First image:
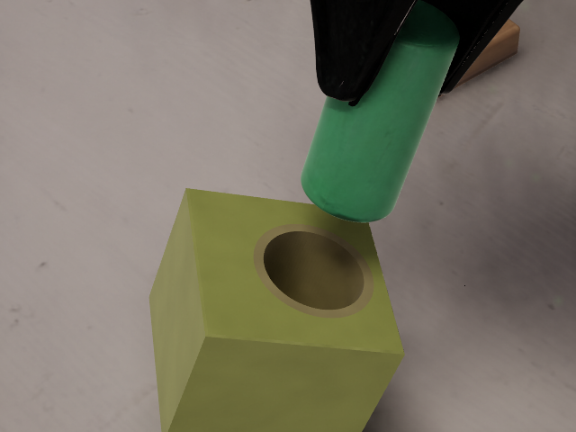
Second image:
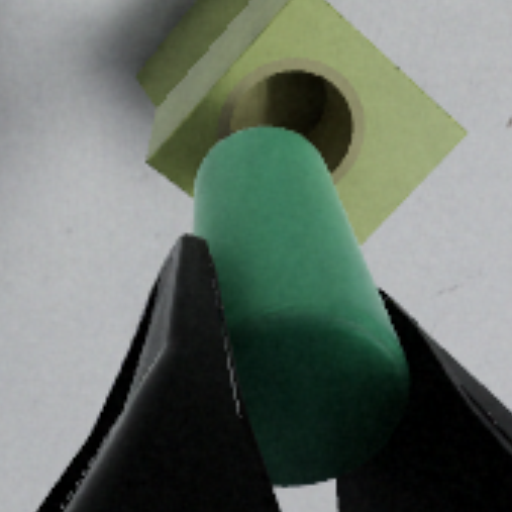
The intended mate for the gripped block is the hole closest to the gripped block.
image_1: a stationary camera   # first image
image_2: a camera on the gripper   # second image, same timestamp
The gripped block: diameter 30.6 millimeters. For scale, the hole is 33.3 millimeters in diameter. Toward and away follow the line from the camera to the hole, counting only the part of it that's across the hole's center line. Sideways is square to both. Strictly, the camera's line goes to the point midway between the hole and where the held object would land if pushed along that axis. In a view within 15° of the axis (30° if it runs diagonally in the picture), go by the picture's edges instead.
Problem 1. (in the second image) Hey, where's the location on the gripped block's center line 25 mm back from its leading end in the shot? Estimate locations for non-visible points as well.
(272, 248)

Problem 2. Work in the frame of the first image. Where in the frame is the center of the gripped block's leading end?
(346, 193)

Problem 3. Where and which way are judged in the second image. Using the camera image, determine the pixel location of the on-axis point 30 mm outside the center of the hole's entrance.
(313, 174)

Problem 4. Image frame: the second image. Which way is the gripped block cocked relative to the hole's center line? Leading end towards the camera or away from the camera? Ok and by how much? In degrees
4 deg towards

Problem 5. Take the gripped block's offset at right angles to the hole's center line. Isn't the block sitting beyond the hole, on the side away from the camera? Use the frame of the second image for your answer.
Yes

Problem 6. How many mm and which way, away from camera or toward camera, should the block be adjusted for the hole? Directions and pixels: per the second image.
0.8 mm toward the camera.

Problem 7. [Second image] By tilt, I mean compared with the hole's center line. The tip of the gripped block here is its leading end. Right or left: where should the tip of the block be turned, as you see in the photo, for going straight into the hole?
left

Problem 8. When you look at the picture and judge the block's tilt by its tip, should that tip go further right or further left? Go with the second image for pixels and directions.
The tip should go further left.

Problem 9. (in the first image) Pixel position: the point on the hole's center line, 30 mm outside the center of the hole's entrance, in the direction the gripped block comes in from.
(345, 199)

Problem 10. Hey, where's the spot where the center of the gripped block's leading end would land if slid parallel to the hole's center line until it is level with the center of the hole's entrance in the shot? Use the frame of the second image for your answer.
(251, 151)

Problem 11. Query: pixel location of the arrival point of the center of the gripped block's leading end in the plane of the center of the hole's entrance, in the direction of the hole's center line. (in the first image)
(322, 246)

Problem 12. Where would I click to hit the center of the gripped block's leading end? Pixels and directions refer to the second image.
(261, 186)

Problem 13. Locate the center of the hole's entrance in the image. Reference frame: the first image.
(314, 269)

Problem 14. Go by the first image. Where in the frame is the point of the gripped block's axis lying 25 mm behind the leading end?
(370, 126)

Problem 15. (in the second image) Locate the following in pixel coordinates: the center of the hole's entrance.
(291, 131)

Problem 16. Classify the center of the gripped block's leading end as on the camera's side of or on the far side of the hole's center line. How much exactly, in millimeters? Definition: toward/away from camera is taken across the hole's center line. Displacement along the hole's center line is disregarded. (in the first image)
11.7 mm to the far side

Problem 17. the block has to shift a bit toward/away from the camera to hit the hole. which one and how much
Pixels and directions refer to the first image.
toward, 11.7 mm
